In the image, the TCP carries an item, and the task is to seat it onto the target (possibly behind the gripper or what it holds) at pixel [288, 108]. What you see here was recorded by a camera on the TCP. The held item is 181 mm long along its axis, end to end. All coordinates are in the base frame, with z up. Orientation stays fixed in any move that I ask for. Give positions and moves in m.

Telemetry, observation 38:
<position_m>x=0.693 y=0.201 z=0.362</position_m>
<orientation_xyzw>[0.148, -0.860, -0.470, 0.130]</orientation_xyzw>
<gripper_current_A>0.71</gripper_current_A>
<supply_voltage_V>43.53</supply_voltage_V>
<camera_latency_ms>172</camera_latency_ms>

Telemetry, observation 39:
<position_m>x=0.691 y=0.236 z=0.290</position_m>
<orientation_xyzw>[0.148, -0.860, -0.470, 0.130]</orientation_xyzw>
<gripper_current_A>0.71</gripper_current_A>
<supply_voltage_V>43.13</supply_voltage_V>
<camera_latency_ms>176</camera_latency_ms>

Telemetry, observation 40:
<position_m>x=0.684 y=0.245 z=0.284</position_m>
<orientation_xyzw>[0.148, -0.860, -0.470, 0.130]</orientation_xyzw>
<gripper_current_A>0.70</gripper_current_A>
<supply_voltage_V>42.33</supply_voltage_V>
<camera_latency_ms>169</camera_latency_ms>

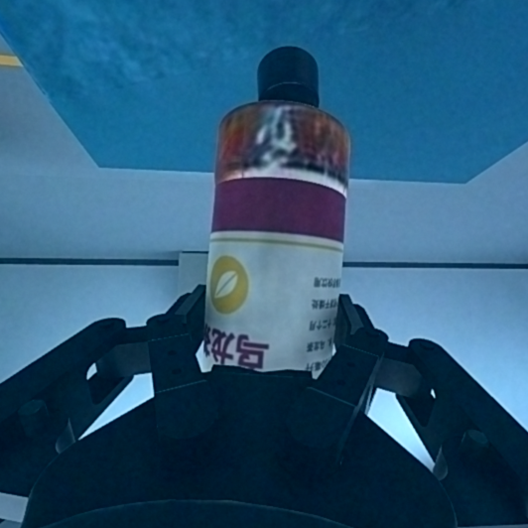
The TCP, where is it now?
x=0.684 y=0.245 z=0.284
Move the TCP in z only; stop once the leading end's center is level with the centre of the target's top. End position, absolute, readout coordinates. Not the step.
x=0.684 y=0.245 z=0.270
